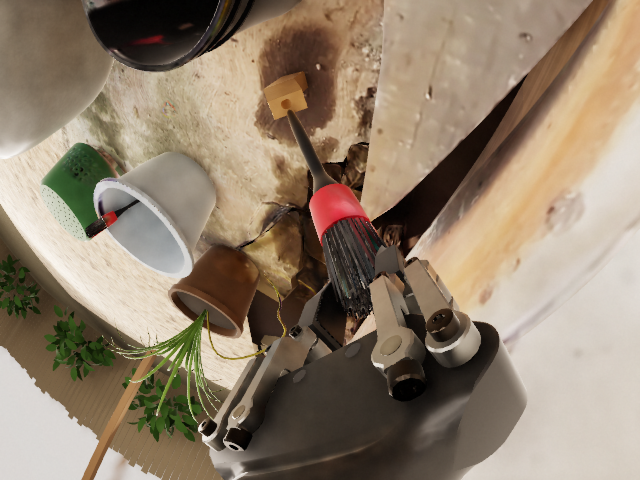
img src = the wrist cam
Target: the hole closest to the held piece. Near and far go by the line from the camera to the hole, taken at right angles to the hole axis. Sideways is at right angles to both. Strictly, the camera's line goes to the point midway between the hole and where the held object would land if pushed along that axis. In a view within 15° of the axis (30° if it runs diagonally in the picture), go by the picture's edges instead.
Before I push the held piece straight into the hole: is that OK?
No. Swing the held piece's rear end 4 degrees closer to the camera, pivoting on its leading end. Move the held piece 7.2 mm closer to the camera. Then push it straight in.
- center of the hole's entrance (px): (286, 104)
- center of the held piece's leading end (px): (289, 111)
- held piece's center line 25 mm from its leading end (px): (294, 121)
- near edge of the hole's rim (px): (284, 99)
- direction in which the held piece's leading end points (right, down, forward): [-0.27, -0.74, 0.62]
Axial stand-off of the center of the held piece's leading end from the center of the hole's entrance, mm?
Unclear from this far: probably 0 to 7 mm. A closer look would help.
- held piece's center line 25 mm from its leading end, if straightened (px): (293, 120)
